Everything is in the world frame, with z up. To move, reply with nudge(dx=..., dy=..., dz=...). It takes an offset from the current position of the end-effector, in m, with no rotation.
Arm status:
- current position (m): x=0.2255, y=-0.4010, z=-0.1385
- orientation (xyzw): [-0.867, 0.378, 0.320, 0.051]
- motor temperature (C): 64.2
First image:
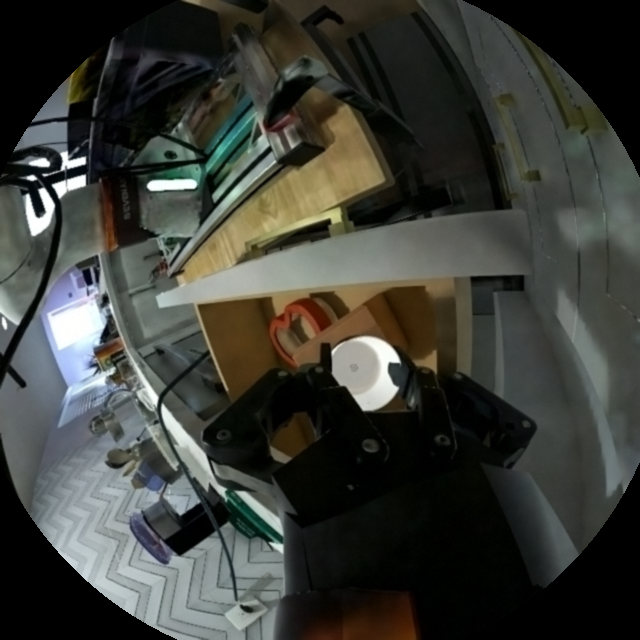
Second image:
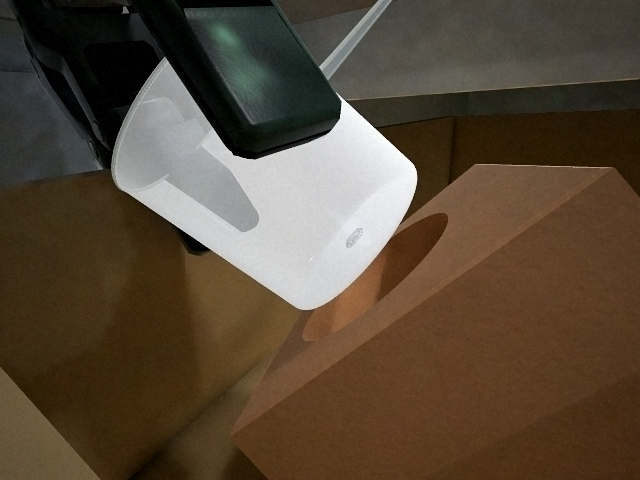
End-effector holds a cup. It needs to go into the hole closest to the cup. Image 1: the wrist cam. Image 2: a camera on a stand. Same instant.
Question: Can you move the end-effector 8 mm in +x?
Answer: nudge(dx=0.0080, dy=0.0000, dz=0.0000)
